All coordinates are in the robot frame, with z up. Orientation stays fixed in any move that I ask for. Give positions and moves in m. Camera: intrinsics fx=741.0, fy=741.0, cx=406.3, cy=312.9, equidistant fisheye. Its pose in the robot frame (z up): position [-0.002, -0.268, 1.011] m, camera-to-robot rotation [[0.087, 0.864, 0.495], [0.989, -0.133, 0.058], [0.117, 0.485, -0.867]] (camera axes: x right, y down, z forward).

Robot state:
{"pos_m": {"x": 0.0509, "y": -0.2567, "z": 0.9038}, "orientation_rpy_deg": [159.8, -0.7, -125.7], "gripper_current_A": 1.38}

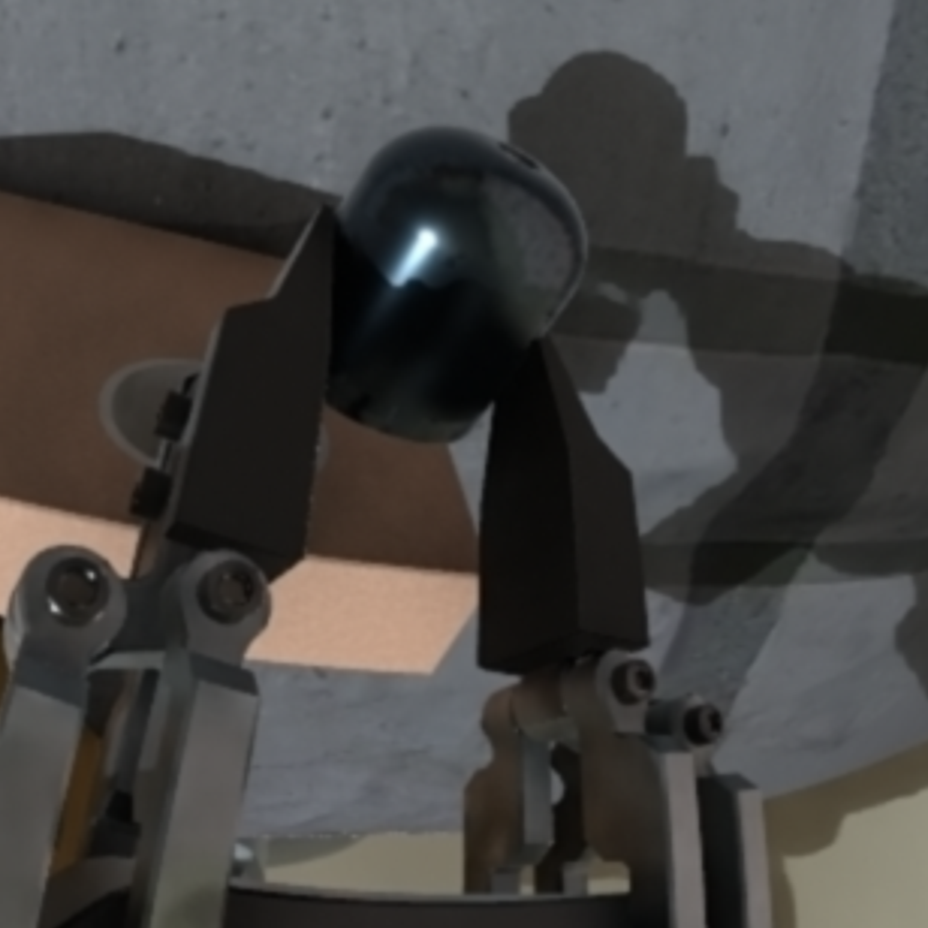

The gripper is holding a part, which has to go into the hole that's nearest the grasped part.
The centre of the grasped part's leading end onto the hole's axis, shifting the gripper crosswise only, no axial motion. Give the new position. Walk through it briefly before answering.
Now at {"x": 0.0509, "y": -0.2567, "z": 0.9038}
Move by {"x": -0.0097, "y": -0.0206, "z": -0.0060}
x: 0.0509 - 0.0097 = 0.0412
y: -0.2567 - 0.0206 = -0.2773
z: 0.9038 - 0.0060 = 0.8978
Answer: {"x": 0.0412, "y": -0.2773, "z": 0.8978}
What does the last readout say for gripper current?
1.38 A
